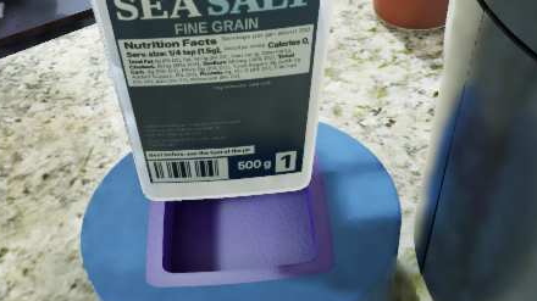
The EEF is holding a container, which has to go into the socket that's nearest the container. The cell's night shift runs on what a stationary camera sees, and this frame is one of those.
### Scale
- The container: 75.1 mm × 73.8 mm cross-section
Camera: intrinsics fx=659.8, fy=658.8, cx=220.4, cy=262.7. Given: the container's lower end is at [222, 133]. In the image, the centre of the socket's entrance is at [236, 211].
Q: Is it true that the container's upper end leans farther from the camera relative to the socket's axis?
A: No
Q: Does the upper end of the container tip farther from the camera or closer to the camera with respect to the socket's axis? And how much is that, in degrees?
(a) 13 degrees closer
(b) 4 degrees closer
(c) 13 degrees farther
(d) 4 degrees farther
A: a
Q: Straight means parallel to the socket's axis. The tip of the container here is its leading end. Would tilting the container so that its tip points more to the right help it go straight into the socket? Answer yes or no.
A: yes
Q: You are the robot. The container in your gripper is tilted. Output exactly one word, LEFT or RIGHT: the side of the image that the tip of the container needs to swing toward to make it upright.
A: RIGHT
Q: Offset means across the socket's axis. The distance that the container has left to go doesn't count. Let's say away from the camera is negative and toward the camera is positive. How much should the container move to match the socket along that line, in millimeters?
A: +5.2 mm
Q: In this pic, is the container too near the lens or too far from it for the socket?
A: Too far
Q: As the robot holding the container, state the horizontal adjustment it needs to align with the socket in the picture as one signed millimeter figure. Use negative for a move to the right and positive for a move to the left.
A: -1.3 mm
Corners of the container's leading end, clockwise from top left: [144, 79], [291, 68], [309, 192], [146, 205]
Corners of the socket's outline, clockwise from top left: [166, 167], [304, 153], [319, 262], [160, 276]
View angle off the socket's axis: 44 degrees
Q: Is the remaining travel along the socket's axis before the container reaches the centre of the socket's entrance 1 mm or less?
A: No
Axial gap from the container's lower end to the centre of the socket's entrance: 46.6 mm
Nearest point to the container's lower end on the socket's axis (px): [226, 139]
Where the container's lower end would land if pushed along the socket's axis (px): [233, 204]
